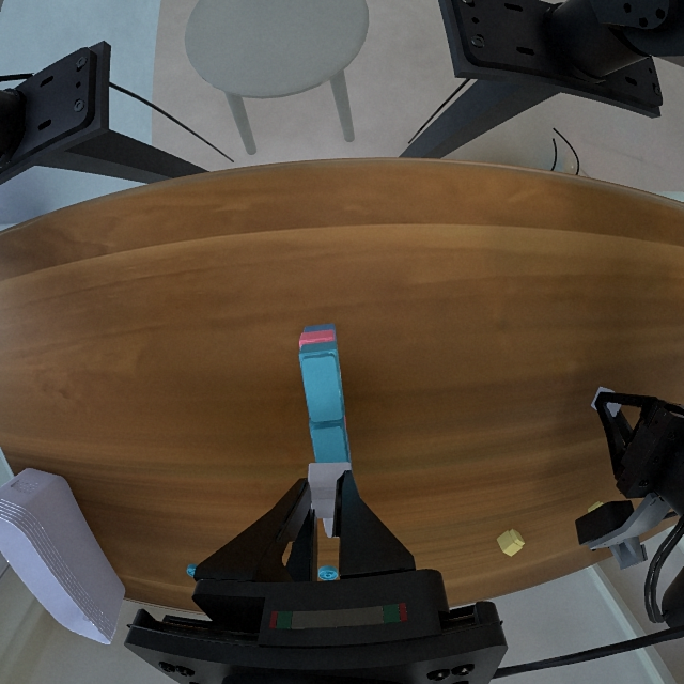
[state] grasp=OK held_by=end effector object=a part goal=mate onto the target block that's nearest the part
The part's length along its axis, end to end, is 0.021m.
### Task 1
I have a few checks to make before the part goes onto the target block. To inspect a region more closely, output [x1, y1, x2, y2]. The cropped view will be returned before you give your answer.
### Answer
[220, 360, 410, 550]
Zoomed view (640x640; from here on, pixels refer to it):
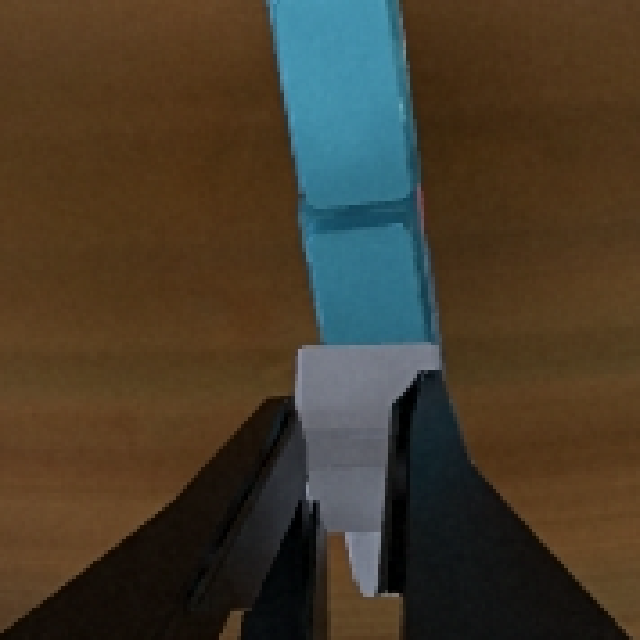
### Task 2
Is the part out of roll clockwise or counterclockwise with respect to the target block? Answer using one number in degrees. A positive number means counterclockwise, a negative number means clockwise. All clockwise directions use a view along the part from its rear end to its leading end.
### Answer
-4
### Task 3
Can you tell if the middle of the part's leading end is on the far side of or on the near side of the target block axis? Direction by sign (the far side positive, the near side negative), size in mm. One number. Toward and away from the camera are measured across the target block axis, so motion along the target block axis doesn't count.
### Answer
-8
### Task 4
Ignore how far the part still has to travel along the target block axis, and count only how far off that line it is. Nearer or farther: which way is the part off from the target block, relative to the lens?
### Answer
Nearer
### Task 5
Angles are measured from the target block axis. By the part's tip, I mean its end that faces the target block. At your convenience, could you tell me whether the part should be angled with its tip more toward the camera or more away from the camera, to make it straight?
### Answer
Away
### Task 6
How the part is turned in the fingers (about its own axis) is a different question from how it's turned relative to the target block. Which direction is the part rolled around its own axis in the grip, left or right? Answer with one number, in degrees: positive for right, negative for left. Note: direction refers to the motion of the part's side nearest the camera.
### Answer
9
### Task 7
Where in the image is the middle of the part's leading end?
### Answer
(371, 386)
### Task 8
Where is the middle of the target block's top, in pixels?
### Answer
(372, 319)
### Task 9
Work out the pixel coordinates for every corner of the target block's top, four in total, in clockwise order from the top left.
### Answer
(304, 234), (411, 223), (434, 396), (336, 406)
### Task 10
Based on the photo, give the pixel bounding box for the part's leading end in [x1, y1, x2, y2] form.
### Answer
[297, 341, 440, 426]
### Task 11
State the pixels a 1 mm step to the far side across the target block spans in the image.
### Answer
4.6
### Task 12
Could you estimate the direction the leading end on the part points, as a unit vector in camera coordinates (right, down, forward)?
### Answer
[-0.02, -0.50, 0.86]
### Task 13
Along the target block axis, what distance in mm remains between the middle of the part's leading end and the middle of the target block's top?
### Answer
28 mm
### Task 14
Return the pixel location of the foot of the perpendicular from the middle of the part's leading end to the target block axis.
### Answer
(373, 425)
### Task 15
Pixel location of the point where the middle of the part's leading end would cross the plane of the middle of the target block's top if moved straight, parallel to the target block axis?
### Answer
(370, 282)
